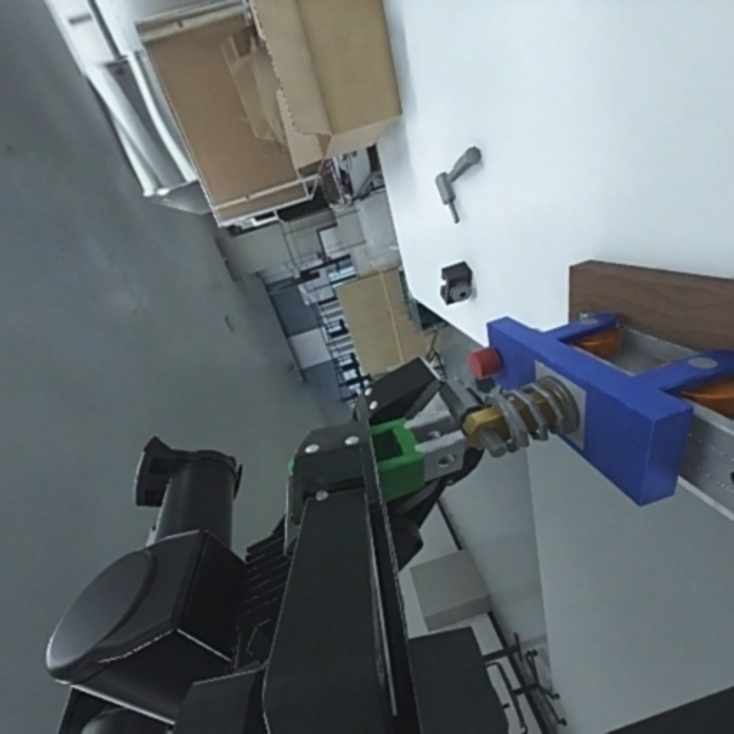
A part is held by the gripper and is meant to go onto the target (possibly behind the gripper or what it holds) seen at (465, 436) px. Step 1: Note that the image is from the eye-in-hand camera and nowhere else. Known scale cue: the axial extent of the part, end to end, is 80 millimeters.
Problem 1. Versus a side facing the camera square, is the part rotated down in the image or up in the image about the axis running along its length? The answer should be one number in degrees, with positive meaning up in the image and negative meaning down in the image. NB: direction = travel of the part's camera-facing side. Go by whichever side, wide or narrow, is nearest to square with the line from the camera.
31
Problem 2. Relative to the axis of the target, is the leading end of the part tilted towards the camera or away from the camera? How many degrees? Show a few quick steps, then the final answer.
If it were straight, the part would be seen about 78° from end-on
It's seen about 71° from end-on
Its tail end leans 78 - 71 = 7° towards the camera, so its leading end points away from the camera
Answer: 7° away
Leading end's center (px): (454, 438)
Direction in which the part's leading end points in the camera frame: [0.95, -0.28, 0.14]
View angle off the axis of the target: 76°
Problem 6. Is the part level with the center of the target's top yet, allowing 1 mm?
No
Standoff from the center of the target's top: 4.9 mm
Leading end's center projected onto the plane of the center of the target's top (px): (463, 435)
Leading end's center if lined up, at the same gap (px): (455, 439)
